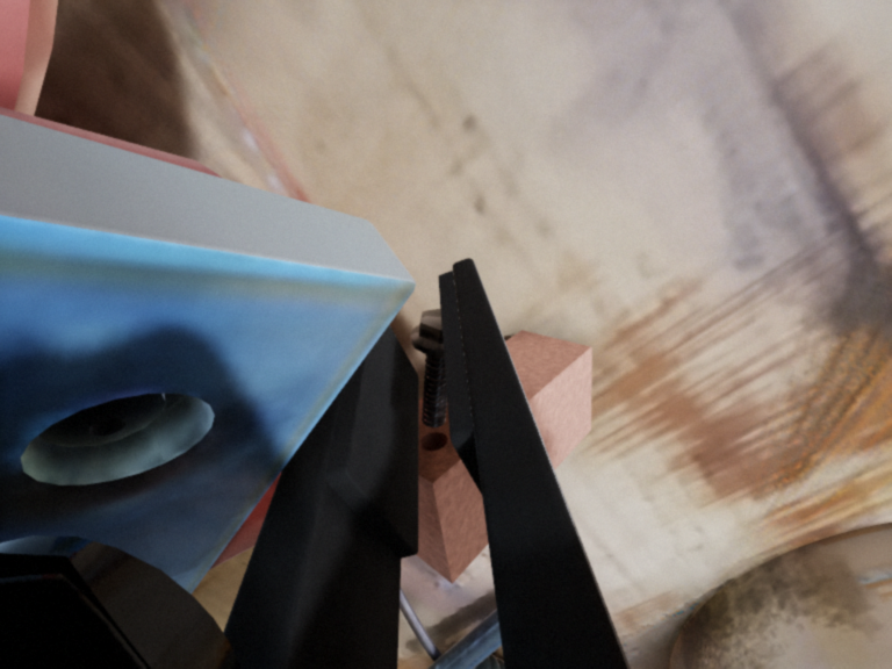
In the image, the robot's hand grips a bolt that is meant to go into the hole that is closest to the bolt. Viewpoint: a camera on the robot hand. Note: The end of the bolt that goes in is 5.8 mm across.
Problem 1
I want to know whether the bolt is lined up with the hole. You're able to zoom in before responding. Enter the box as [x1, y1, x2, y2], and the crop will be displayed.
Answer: [310, 290, 520, 500]
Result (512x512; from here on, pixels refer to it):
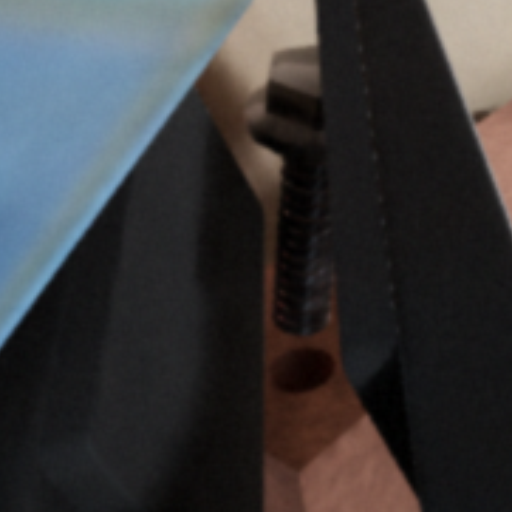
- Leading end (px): (300, 322)
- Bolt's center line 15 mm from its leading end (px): (310, 193)
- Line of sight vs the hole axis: 51.5°
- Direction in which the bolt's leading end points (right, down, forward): [-0.08, 0.87, 0.49]
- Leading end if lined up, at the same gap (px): (297, 350)
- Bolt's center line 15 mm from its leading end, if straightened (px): (276, 188)
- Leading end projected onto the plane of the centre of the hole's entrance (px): (303, 341)
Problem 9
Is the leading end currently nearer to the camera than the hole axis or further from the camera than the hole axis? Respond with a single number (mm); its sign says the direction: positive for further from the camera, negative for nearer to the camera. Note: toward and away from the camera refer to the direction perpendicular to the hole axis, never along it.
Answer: 4
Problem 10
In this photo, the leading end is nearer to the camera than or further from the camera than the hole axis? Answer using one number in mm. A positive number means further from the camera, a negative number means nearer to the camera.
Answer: 4
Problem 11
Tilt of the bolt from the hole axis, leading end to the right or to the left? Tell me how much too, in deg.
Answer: 11.3° left
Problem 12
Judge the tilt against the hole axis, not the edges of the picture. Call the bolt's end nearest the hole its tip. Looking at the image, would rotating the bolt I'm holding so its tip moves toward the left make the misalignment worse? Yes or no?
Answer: Yes
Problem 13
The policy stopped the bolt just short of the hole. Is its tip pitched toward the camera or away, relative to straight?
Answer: Its tip is pitched away from the camera.
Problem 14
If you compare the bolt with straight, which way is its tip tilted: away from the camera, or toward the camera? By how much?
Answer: Away from the camera, 5.7 degrees
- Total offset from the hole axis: 4 mm
